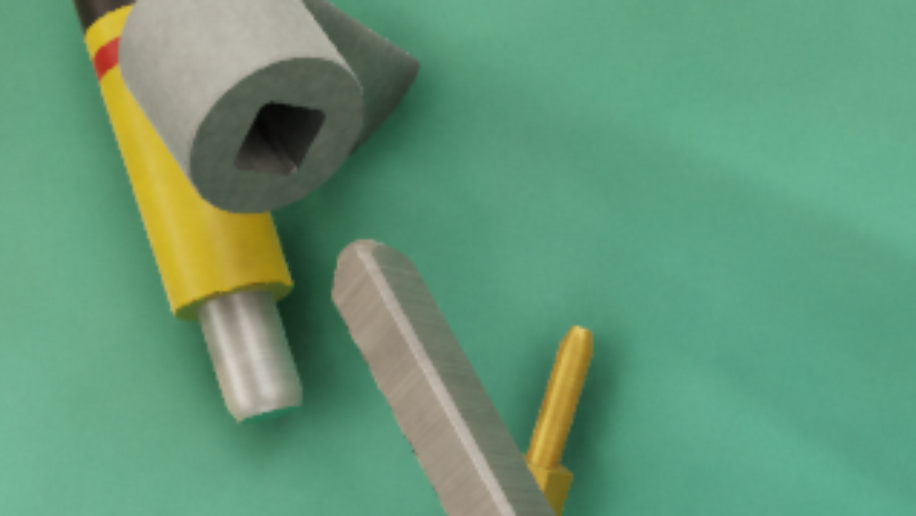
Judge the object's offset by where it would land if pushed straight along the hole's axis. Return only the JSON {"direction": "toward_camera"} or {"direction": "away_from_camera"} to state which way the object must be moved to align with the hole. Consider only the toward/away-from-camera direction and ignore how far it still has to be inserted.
{"direction": "toward_camera"}
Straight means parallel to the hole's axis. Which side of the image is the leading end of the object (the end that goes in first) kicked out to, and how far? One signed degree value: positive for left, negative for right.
-5.2°
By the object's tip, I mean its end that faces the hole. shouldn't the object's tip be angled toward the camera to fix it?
yes
